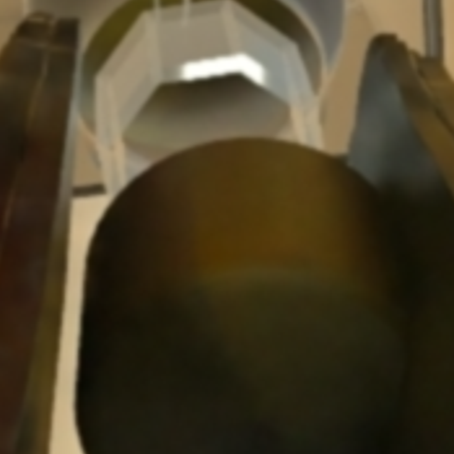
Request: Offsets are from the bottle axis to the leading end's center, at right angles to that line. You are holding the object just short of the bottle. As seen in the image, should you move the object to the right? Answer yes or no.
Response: No
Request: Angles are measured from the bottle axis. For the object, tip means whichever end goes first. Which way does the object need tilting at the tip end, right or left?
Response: Left
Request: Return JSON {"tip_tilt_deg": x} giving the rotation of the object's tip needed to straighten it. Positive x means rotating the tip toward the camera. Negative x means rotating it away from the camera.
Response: {"tip_tilt_deg": -3.7}
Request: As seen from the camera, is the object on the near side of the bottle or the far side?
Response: far
